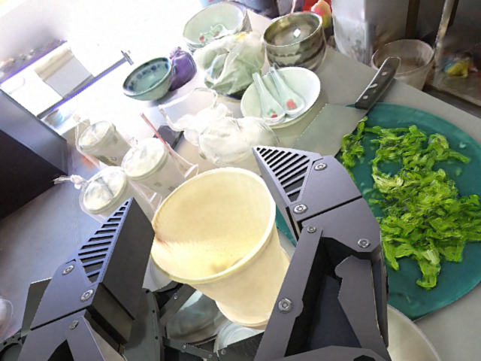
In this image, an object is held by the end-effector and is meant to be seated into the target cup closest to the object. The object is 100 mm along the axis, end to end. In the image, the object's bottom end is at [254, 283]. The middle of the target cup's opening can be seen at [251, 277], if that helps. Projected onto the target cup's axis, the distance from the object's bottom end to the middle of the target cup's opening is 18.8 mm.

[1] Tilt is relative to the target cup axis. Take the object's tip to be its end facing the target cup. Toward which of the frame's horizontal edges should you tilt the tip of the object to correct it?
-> Toward the top edge

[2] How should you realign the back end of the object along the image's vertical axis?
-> Tilt it down

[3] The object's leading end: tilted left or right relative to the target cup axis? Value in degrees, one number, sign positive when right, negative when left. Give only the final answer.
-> -2

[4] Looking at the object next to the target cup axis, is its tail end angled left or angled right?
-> Right

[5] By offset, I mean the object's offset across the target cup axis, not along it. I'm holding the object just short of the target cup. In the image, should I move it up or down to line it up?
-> up

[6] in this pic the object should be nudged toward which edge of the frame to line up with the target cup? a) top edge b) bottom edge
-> a
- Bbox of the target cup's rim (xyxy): [213, 238, 291, 323]
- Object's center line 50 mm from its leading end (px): [235, 255]
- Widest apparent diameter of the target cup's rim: 86 px
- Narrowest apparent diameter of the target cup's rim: 77 px
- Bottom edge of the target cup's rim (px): [252, 323]
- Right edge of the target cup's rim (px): [291, 273]
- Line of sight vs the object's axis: 27°
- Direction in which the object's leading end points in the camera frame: [0.31, 0.66, 0.69]
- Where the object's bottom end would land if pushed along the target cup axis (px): [261, 288]
